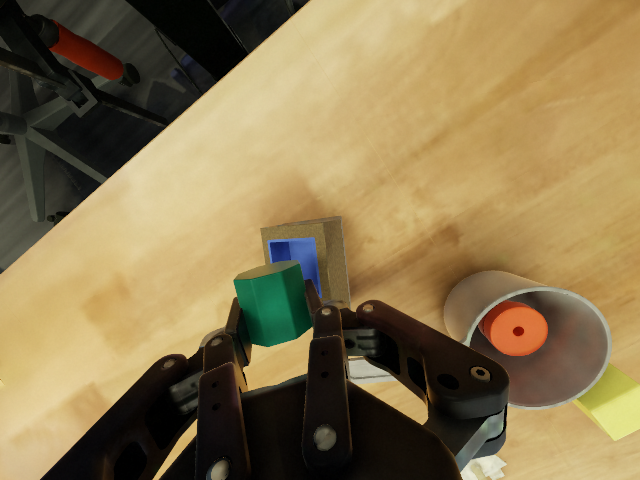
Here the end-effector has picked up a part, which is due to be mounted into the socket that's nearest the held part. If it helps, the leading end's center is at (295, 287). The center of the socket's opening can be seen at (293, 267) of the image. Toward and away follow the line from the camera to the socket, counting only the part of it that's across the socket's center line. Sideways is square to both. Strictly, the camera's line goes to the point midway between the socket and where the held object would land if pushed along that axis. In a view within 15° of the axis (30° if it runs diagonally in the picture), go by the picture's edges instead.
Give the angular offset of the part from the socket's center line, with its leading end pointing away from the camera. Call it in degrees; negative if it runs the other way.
-6

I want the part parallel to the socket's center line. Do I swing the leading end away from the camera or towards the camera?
Away

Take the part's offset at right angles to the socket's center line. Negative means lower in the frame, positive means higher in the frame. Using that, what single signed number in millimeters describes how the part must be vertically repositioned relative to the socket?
+13.1 mm

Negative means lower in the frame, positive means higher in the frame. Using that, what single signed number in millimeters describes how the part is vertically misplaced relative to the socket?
-13.1 mm

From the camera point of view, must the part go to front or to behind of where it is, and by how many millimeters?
To behind, 8.4 mm

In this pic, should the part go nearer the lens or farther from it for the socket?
Farther

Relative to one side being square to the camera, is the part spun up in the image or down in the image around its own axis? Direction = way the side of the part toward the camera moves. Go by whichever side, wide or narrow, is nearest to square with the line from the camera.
Down

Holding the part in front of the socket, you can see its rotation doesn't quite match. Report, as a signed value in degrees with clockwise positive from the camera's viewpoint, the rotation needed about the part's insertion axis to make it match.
+5 degrees

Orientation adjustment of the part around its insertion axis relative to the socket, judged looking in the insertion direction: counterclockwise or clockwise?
clockwise
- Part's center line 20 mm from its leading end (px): (273, 300)
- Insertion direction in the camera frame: [0.52, -0.16, 0.84]
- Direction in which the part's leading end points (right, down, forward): [0.58, -0.21, 0.79]
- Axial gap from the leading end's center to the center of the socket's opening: 15.9 mm
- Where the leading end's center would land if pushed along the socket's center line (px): (309, 280)
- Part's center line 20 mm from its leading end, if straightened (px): (275, 298)
